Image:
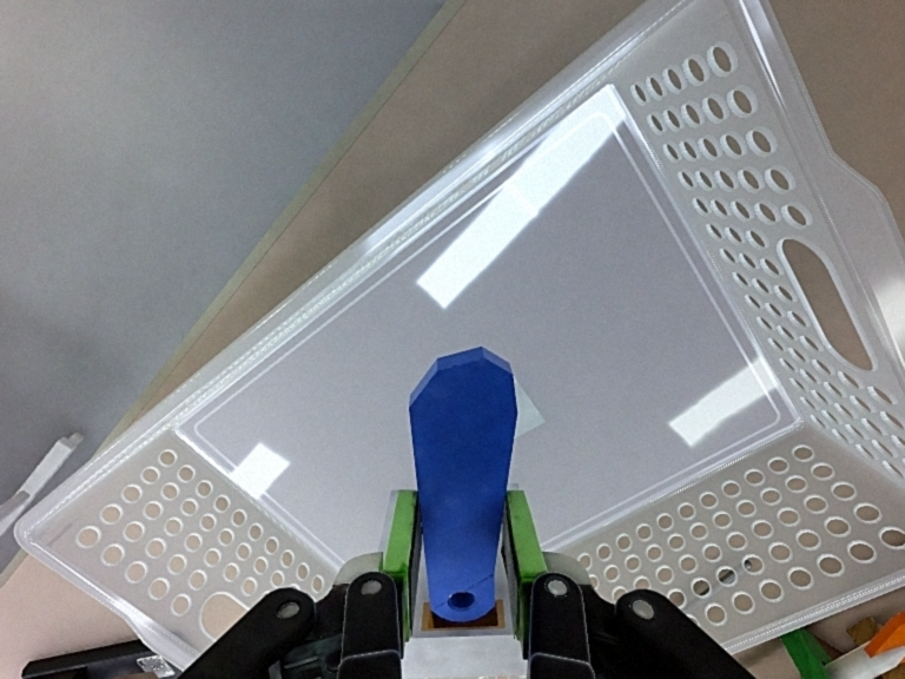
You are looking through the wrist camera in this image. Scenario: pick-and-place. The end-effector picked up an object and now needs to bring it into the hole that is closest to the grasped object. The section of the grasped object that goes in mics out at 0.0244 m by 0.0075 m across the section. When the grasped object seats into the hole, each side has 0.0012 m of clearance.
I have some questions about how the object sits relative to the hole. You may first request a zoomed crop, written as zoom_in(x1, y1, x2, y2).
zoom_in(330, 410, 590, 670)
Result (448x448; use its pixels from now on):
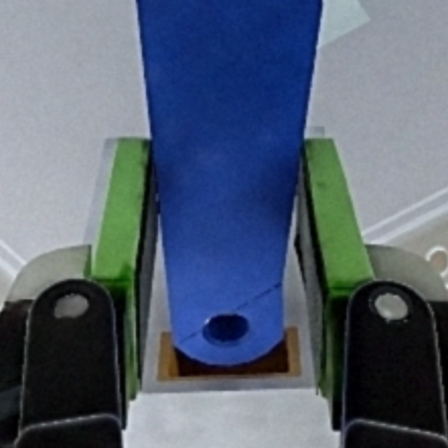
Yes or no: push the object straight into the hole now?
No. Swing the object's rear end 5° to the left and 3° away from the viewer, pivoting on its leading end. Roll it 3° clockwise, as seen from its rear end. Then push it straight in.
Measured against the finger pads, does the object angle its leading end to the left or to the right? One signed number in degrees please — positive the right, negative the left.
0
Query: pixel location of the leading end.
(227,349)
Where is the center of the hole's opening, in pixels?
(228,353)
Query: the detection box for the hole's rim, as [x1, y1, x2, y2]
[168, 330, 289, 377]
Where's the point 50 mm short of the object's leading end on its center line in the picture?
(227,186)
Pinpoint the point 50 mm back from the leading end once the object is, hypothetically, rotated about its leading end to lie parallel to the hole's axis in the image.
(206,177)
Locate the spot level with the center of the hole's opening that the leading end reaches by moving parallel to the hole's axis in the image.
(227,354)
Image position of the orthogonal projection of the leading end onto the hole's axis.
(228,348)
